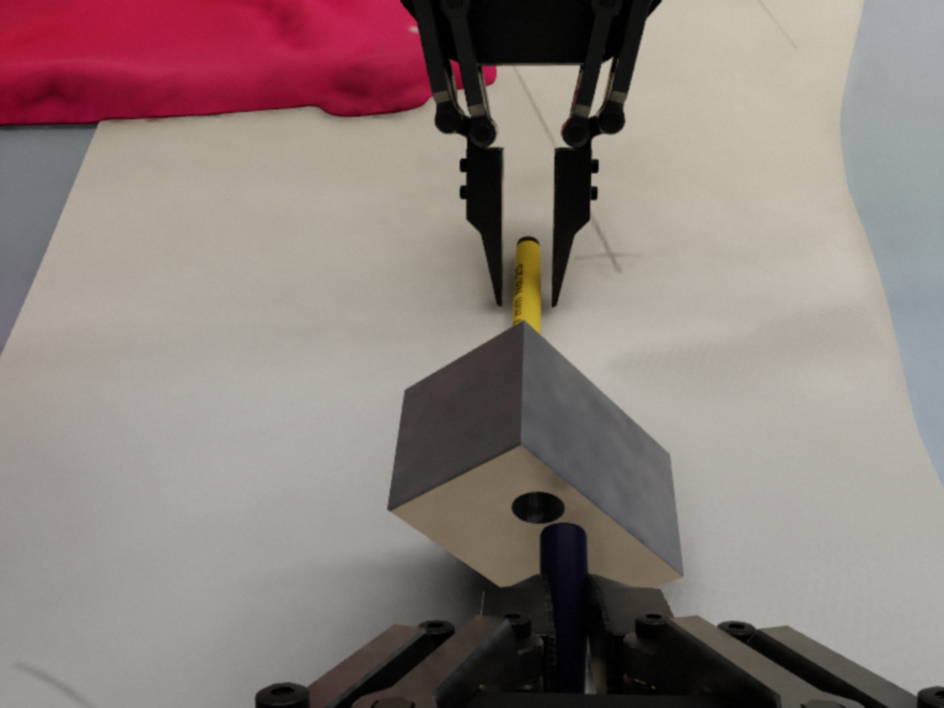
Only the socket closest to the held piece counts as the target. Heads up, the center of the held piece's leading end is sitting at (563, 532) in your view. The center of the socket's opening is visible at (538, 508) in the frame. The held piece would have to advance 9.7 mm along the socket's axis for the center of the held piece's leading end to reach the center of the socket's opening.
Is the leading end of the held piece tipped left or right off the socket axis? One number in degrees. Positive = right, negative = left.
0
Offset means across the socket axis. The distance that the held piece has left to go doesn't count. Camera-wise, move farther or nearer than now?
Farther
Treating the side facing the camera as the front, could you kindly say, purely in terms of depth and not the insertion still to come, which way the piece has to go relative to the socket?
Toward the back
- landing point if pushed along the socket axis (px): (563, 499)
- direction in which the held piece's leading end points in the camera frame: [0.04, -0.80, 0.60]
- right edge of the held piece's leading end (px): (587, 532)
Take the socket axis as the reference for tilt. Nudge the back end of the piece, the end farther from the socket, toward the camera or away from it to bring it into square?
Toward the camera
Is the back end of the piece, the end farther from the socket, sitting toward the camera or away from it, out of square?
Away from it
